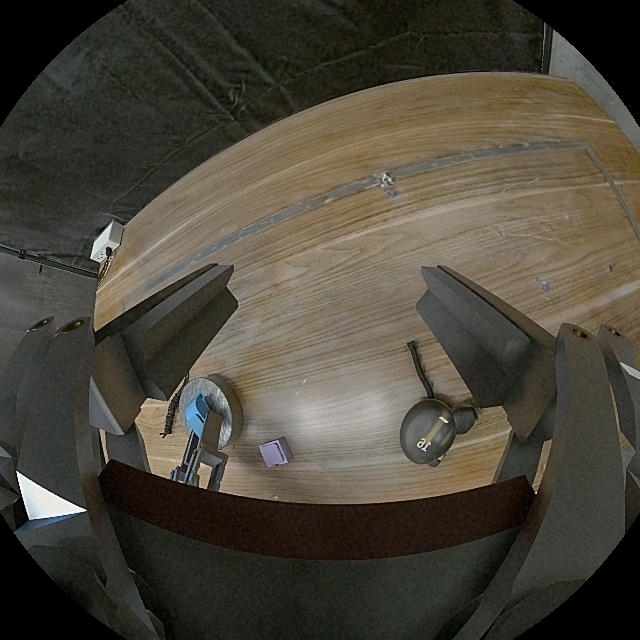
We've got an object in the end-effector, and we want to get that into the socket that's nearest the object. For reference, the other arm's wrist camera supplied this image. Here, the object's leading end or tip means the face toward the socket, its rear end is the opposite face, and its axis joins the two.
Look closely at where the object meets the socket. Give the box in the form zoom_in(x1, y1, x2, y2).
zoom_in(170, 370, 270, 470)
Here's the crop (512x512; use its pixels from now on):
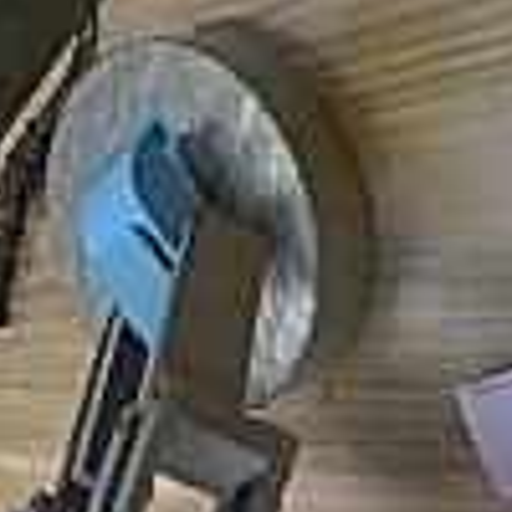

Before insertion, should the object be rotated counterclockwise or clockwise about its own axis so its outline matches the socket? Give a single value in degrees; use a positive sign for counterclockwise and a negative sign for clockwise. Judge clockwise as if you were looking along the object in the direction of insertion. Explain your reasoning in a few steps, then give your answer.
Across its leading end, its midline runs from (125, 157) to (232, 300)
Matched to the socket, that would run from (123, 159) to (234, 298)
So it's rolled about 2° clockwise
=> 2

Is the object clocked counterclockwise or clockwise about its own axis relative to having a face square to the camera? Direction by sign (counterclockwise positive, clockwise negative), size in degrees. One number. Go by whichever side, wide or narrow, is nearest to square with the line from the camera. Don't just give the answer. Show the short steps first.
Across its leading end, its midline runs from (125, 157) to (232, 300)
Square to the camera, that would run from (130, 153) to (227, 303)
So it's rolled about 7° counterclockwise
=> 7

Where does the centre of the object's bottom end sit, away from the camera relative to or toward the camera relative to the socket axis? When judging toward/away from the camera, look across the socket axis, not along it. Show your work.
Leading end at (177, 229), socket at (167, 232)
Gap along the axis ≈ 12.7 mm
Pushed straight in, it lands at (209, 223)
Its miss has a component of 43.2 px toward the camera
Scale that way ≈ 2.42 px/mm
Offset = 43.2 / 2.42 = 17.9 mm
=> Toward

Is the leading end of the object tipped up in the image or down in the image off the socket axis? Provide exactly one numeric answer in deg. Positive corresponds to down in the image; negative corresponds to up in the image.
-16

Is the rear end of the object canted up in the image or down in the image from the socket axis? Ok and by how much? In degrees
16° down
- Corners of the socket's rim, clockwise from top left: (158, 118), (249, 280), (178, 342), (94, 186)
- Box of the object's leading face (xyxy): [100, 129, 262, 322]
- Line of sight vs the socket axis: 47°
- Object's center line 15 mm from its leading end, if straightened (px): (138, 236)
